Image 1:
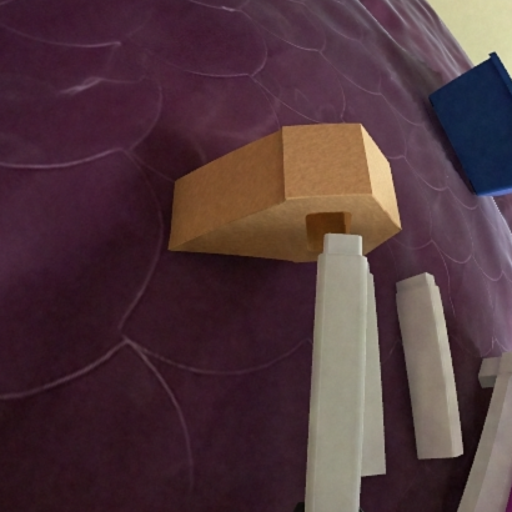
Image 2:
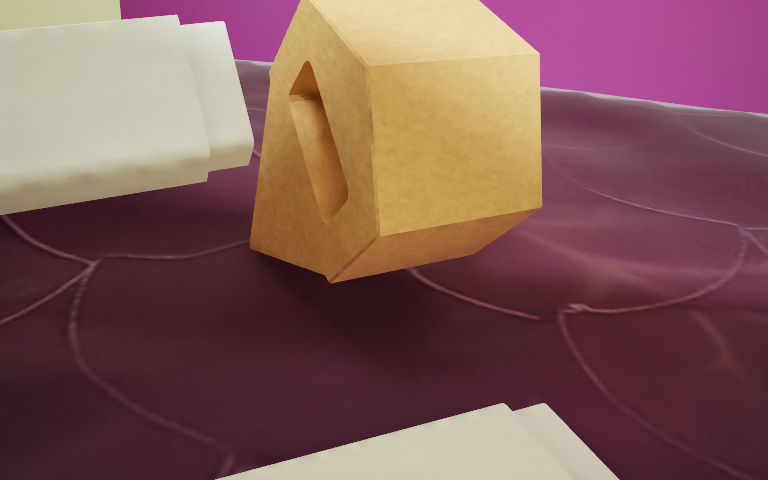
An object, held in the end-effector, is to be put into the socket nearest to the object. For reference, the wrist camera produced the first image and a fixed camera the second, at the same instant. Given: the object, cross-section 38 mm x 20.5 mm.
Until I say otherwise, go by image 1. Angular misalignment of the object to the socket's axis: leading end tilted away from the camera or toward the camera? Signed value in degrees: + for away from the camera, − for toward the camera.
+1

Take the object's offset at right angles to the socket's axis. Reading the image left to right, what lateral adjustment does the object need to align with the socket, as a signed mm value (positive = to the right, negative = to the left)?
-5.3 mm

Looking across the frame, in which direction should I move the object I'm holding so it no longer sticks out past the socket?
To the left.

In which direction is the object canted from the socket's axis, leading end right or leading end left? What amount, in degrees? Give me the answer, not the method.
7° right

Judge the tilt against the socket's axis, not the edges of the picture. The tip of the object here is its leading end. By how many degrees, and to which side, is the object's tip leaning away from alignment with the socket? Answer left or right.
7 degrees, right

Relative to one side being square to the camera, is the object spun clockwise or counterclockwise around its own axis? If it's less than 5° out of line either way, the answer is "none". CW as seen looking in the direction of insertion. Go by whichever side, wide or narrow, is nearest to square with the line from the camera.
none

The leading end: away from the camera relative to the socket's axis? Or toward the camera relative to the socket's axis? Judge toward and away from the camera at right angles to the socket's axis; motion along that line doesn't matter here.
toward

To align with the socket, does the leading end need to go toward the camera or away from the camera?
away
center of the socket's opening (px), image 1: (328, 232)
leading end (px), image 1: (340, 252)
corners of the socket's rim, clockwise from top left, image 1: (304, 213), (352, 211), (347, 249), (307, 251)
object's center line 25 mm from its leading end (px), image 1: (339, 301)
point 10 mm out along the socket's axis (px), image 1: (329, 249)
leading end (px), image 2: (235, 94)
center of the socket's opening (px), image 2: (316, 143)
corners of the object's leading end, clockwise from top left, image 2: (223, 17), (254, 142), (248, 167), (219, 51)
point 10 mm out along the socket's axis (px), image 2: (280, 147)
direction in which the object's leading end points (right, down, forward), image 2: [0.93, -0.19, 0.32]
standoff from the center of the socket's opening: 19.2 mm
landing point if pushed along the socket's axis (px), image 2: (307, 88)
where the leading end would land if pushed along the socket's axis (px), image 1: (337, 218)

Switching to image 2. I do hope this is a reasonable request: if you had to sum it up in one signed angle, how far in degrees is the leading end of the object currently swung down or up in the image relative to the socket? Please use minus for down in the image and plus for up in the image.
+2°

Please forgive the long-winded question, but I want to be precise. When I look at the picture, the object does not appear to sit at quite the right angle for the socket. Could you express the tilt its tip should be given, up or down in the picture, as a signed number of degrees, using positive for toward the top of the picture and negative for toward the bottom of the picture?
-2°
